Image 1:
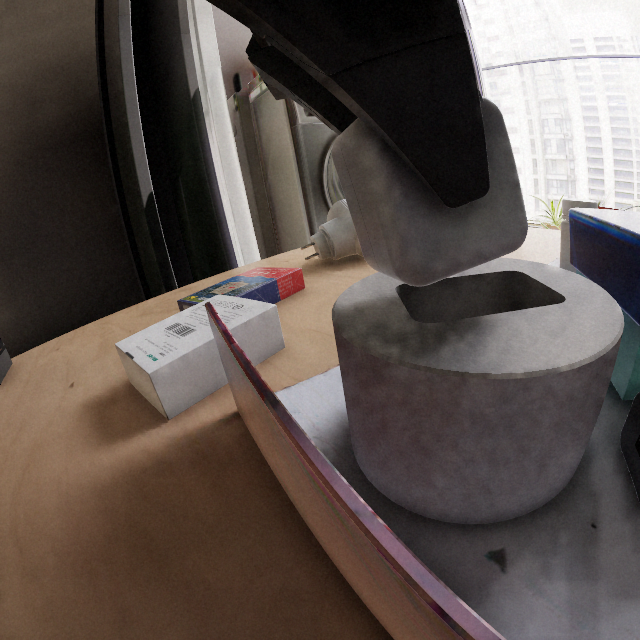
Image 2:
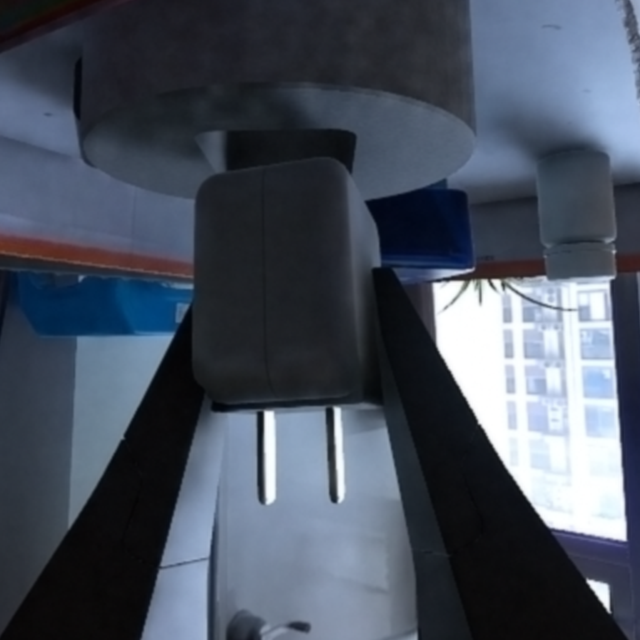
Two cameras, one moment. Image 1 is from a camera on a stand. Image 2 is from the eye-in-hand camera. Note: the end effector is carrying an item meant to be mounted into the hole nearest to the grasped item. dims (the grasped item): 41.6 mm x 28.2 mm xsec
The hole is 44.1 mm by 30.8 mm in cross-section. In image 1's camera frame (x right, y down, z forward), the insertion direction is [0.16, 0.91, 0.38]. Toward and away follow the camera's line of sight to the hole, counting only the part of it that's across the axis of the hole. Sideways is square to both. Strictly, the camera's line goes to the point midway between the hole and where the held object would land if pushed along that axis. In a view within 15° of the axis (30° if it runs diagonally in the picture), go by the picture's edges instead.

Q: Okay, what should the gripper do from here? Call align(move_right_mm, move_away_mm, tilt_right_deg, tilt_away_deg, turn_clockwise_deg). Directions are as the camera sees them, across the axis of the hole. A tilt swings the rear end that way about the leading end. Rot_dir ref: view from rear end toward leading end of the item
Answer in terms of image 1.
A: align(7.7, -0.3, 9, 2, 14)
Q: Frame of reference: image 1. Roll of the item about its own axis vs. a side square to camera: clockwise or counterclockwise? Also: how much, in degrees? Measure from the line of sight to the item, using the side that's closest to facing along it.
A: Counterclockwise, 30°
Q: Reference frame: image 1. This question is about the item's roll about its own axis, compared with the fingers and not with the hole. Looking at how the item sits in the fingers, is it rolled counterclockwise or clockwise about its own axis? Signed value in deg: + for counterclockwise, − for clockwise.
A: 15
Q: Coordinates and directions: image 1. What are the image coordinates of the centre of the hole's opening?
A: [478, 291]
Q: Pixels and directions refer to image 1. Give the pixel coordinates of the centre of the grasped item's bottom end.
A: [450, 261]
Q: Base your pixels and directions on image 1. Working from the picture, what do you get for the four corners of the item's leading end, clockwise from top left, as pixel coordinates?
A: [376, 274], [472, 240], [528, 249], [416, 294]
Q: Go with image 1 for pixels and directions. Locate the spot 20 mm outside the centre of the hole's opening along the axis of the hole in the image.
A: [476, 219]
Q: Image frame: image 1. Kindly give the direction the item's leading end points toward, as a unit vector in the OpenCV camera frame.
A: [0.31, 0.89, 0.34]
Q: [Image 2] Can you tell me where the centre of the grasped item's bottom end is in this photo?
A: [295, 194]
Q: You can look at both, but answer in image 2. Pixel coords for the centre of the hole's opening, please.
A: [282, 165]
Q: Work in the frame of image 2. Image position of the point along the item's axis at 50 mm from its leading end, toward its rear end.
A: [304, 450]
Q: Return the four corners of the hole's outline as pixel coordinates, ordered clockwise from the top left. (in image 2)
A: [188, 131], [358, 128], [349, 189], [228, 191]
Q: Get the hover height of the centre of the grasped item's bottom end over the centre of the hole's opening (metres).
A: 0.0084 m
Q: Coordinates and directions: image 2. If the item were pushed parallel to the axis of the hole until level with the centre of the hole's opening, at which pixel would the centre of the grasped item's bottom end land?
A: [295, 154]
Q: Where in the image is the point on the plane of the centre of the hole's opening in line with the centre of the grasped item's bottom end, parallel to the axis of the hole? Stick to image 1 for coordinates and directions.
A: [451, 291]
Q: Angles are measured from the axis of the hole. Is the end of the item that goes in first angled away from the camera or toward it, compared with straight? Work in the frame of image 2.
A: away
